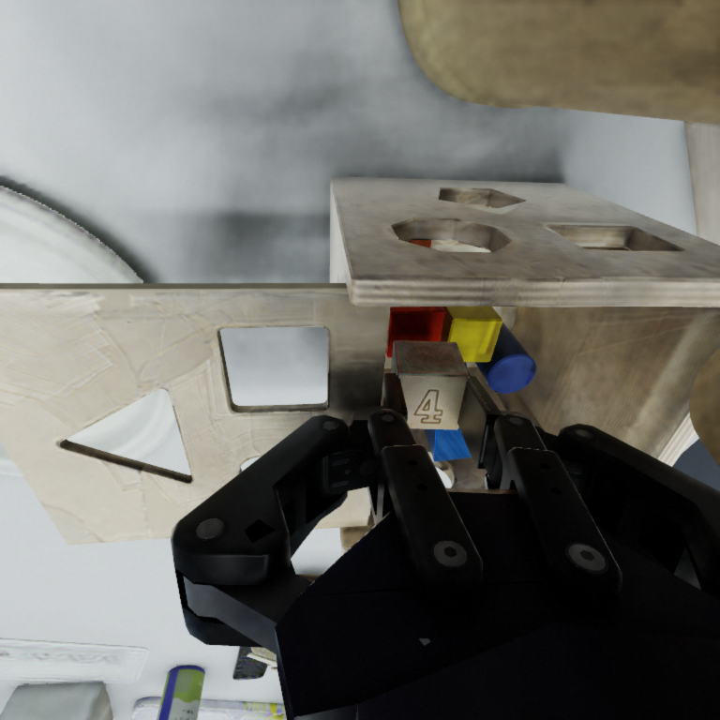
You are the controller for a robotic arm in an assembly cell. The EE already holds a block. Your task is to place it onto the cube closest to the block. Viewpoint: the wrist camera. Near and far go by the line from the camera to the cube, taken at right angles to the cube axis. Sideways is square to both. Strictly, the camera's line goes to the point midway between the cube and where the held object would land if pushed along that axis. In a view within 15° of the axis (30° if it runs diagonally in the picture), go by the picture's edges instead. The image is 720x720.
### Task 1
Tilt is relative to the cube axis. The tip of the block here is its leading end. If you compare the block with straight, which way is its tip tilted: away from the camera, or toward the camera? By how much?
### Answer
Away from the camera, 5 degrees
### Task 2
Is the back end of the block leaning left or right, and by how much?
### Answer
Left, 5°
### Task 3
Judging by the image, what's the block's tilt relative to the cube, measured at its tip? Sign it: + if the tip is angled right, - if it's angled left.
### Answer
5°
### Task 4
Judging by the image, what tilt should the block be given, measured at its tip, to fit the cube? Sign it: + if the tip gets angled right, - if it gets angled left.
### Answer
-5°
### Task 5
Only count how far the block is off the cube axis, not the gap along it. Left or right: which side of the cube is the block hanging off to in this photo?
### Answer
left
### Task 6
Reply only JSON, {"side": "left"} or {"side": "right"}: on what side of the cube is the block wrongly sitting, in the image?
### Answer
{"side": "left"}
